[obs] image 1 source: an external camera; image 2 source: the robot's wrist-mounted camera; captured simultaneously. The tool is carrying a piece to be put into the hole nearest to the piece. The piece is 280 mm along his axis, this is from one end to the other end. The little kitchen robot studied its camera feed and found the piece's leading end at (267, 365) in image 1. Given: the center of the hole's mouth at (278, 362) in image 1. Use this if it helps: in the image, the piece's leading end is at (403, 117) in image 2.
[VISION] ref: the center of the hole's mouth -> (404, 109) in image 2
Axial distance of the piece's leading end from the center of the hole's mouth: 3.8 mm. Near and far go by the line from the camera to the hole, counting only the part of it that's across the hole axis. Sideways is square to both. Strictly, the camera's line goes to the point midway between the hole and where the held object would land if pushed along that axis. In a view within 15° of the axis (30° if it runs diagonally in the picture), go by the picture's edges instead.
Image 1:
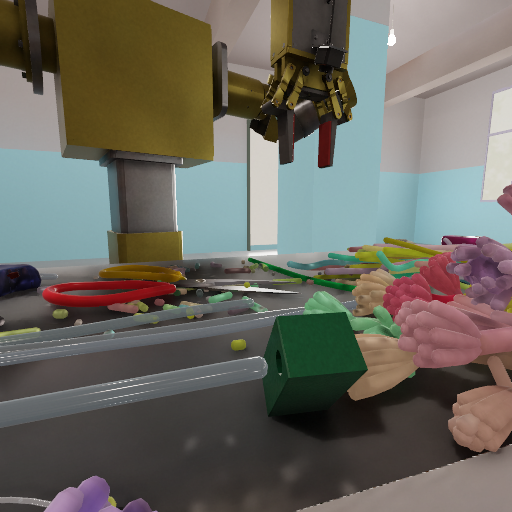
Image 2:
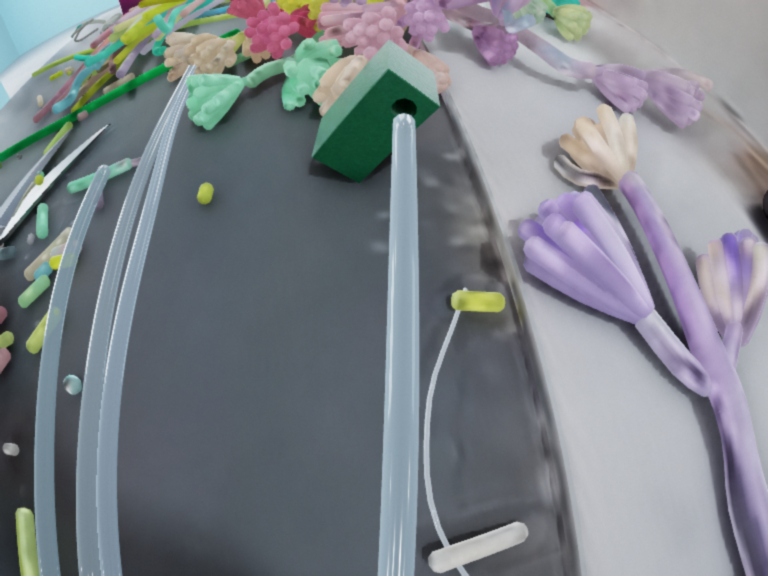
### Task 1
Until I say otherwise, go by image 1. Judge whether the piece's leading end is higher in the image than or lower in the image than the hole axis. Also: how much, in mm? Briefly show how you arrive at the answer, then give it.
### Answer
Leading end at (267, 365), hole at (278, 362)
Gap along the axis ≈ 3.8 mm
Pushed straight in, it lands at (278, 364)
Its miss has a component of 2.1 px down in the image
Scale that way ≈ 3.19 px/mm
Offset = 2.1 / 3.19 = 0.7 mm
Answer: lower, 0.7 mm

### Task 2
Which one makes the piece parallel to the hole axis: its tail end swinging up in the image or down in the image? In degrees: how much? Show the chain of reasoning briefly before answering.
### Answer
Leading end at (267, 365)
50 mm back along its center line: (108, 394)
If it were straight, that would be at (106, 380)
The difference has a component of 14.9 px down in the image
At about 3.58 px/mm, that's 14.9 / 3.58 = 4.2 mm
Its tail end leans asin(4.2 / 50) = 5° that way, so its leading end points up in the image
Answer: up, 5 degrees

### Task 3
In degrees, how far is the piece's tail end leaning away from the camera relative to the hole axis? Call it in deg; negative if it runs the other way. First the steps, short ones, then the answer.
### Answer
Leading end at (267, 365)
50 mm back along its center line: (108, 394)
If it were straight, that would be at (106, 380)
The difference has a component of 3.2 px farther from the camera
At about 1.02 px/mm, that's 3.2 / 1.02 = 3.1 mm
Its tail end leans asin(3.1 / 50) = 4° that way, so its leading end points closer to the camera
Answer: +4

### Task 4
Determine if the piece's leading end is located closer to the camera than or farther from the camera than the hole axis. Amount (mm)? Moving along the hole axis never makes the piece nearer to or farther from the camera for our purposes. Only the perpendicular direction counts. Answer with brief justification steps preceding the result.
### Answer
Image 1: leading end at (267, 365), hole at (278, 362)
Image 2: leading end at (403, 117), hole at (404, 109)
Let g be the gap along the axis, d the offset away from image 1's camera, and s the offset downward in image 1
s ≈ 0.7 mm
In image 1 it looks 3.8 mm out along the axis: 0.97 g + 0.23 d = 3.8
In image 2 it looks -0.2 mm across the axis (right is positive): -0.89 d + 0.45 s = -0.2
Solving: g = 3.8 mm, d = 0.6 mm
Answer: farther, 0.6 mm
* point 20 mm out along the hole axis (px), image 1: (218, 367)
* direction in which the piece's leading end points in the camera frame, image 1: [0.98, -0.13, 0.15]
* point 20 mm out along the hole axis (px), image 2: (405, 146)
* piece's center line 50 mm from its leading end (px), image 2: (403, 256)
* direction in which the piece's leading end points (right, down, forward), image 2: [0.03, -0.89, 0.45]
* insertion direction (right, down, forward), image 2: [0.02, -0.84, 0.54]
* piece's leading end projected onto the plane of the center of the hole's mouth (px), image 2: (403, 111)

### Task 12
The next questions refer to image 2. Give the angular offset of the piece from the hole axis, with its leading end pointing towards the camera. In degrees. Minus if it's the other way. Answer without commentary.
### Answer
+6
